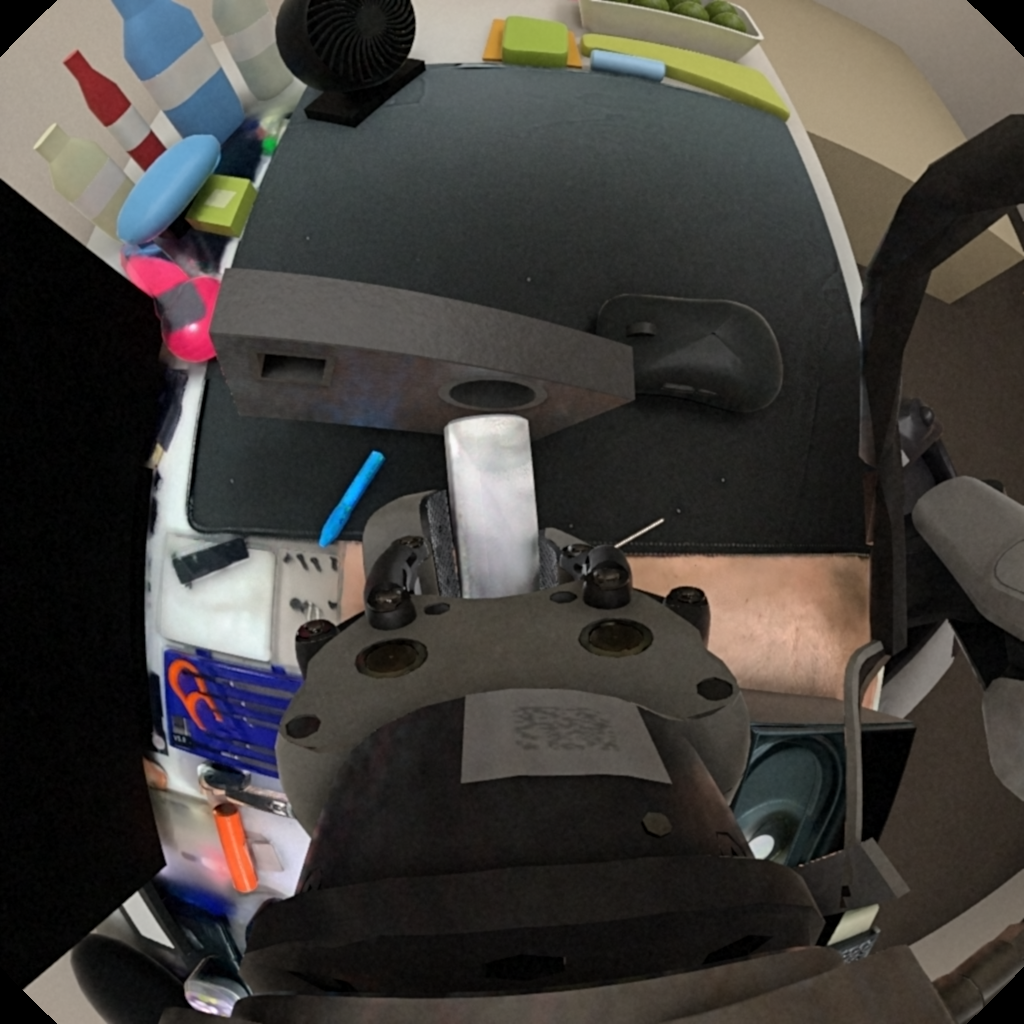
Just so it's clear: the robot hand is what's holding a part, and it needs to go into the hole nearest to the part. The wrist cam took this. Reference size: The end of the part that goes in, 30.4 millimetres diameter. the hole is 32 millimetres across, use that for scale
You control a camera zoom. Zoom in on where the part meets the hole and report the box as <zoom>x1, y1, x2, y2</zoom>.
<zoom>360, 370, 660, 670</zoom>
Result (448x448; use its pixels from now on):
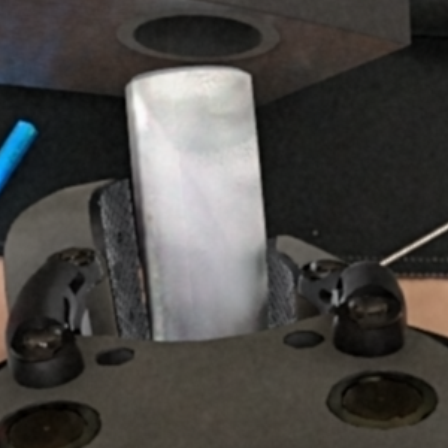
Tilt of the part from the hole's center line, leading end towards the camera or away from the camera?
Towards
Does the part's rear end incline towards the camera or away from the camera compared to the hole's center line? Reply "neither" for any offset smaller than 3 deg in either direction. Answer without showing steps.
Away
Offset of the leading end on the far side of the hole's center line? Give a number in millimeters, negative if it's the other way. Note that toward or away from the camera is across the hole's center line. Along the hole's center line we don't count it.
1.8
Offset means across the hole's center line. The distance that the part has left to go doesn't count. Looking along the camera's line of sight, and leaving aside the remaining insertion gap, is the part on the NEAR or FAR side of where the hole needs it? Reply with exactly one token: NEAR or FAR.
FAR
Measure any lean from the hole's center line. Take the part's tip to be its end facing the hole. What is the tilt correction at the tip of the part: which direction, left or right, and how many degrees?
Right, 7°
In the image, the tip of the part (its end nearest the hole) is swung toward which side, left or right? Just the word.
left
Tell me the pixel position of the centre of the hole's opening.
[197, 37]
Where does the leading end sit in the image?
[187, 73]
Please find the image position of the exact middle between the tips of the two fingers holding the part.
[204, 272]
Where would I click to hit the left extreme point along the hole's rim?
[132, 35]
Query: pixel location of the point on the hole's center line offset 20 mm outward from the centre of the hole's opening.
[195, 116]
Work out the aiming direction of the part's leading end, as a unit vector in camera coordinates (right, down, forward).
[-0.09, -1.00, -0.02]
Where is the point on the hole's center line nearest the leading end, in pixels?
[196, 71]
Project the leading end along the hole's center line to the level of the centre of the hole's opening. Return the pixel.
[188, 39]
